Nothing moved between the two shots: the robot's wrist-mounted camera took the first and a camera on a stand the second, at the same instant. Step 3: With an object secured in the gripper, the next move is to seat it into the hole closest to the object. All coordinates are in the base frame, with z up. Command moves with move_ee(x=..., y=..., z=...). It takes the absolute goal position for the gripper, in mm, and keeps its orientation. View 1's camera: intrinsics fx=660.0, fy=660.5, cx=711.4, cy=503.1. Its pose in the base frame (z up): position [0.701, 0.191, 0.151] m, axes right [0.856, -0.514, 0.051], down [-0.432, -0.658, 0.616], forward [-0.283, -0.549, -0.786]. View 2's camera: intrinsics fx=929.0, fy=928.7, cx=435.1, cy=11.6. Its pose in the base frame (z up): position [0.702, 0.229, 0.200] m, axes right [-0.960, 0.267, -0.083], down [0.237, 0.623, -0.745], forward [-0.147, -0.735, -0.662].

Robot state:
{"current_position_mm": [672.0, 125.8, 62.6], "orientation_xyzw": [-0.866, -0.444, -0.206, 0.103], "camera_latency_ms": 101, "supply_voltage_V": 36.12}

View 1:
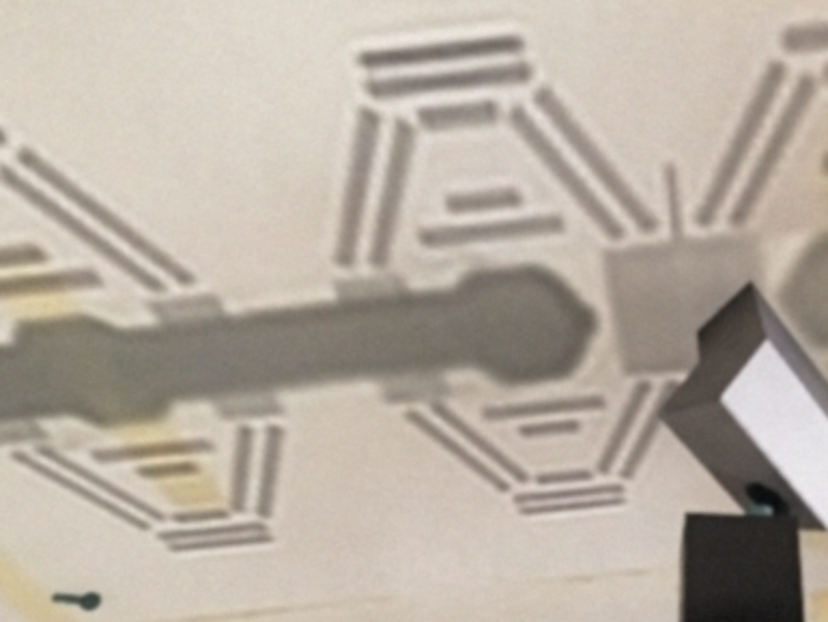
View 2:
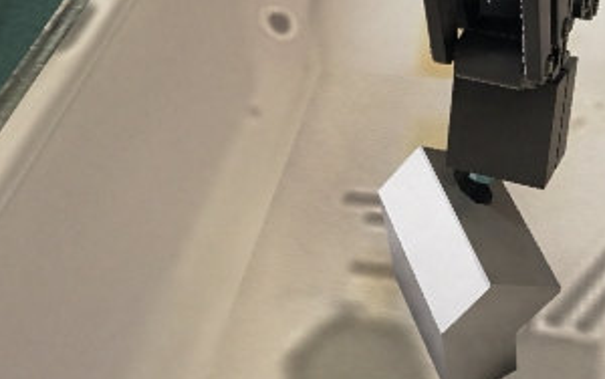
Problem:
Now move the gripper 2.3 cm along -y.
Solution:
move_ee(x=672.0, y=102.8, z=62.6)

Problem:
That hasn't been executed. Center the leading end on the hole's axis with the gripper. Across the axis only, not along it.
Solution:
move_ee(x=672.0, y=125.4, z=62.6)
